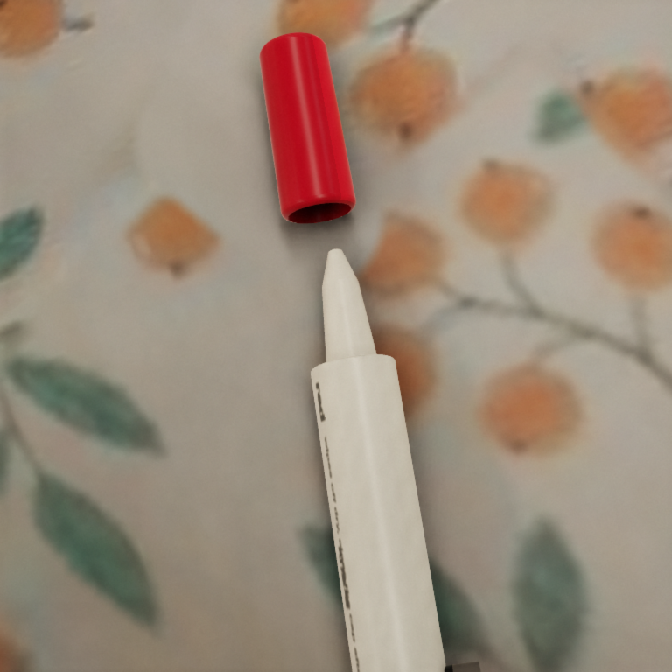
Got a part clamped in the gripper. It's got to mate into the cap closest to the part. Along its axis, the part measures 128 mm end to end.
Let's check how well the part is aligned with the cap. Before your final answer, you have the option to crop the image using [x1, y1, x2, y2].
[220, 120, 450, 350]
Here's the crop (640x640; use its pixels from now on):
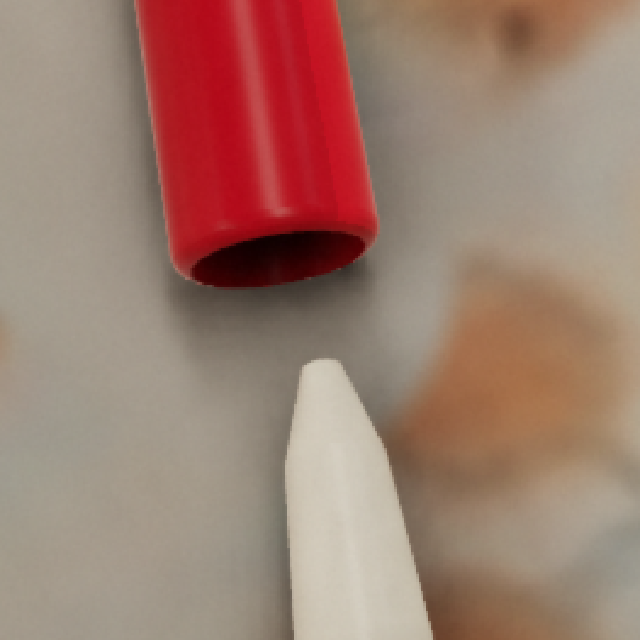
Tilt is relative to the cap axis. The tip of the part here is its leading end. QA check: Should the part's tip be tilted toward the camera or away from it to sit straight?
The tip should be tilted 8° toward the camera.
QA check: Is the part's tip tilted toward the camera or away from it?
The tip is tilted 8° away from the camera.
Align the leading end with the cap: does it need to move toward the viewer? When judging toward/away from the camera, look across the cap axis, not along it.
yes
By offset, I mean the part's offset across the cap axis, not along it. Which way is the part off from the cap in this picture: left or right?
right
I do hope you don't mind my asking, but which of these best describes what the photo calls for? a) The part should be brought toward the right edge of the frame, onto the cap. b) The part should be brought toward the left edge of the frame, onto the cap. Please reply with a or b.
b
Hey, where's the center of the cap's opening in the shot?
[278, 259]
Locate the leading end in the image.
[320, 364]
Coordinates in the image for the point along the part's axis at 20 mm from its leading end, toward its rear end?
[358, 607]
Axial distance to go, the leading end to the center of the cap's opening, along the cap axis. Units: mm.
7.7 mm
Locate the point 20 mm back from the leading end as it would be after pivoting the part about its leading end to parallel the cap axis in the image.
[362, 613]
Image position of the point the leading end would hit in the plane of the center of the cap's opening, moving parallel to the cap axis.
[305, 270]
